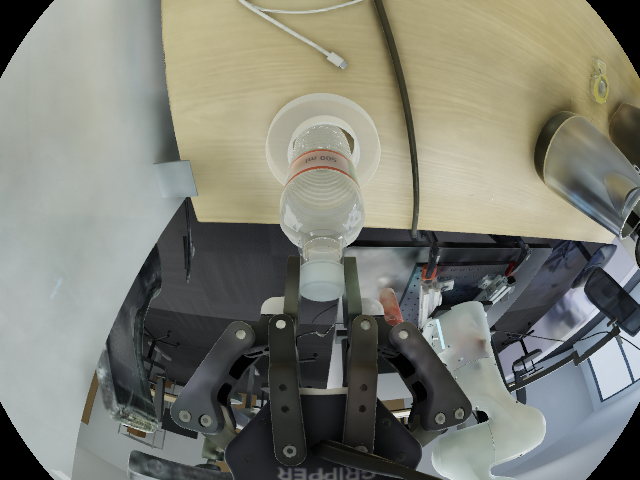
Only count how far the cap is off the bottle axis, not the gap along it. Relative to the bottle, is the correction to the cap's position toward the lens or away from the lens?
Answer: Toward the lens

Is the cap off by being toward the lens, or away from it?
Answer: Away from the lens, 3.5 mm.

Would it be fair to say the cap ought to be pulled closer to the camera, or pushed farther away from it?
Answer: pulled

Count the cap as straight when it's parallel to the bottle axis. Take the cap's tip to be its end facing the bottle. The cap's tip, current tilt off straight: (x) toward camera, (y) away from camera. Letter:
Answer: x

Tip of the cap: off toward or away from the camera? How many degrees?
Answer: Toward, 7.0°
